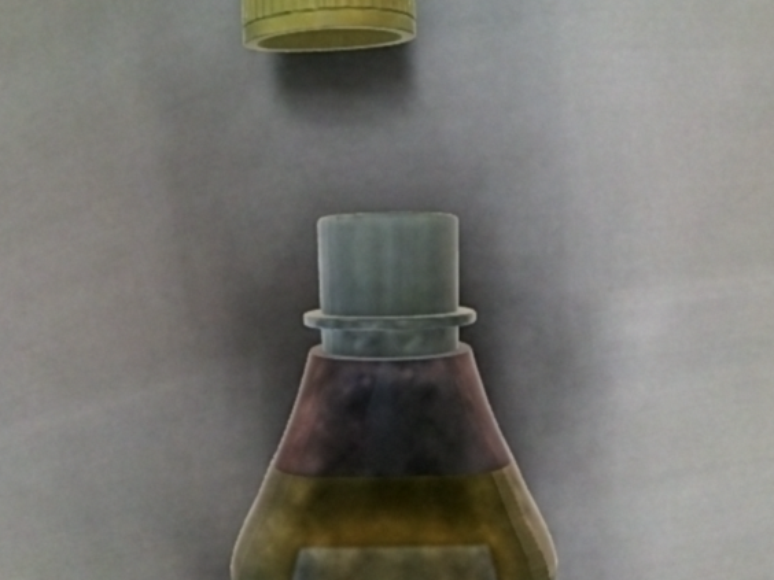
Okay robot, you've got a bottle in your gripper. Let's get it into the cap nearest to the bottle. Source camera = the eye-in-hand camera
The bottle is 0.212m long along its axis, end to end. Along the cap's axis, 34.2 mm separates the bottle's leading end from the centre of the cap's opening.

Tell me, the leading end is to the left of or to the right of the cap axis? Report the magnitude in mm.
9.2 mm right
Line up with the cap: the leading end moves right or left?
Left
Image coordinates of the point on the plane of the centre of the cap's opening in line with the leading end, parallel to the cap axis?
(382, 35)
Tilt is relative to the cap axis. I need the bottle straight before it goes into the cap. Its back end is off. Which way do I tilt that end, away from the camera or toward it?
Away from the camera.
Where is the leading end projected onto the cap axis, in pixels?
(337, 216)
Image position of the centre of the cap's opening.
(329, 39)
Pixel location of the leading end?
(387, 215)
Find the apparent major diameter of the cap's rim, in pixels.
146
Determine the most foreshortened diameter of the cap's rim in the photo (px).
20
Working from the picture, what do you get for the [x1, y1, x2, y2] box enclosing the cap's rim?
[256, 28, 402, 49]
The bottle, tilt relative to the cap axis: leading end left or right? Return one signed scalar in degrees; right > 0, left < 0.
1
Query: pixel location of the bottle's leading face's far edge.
(385, 219)
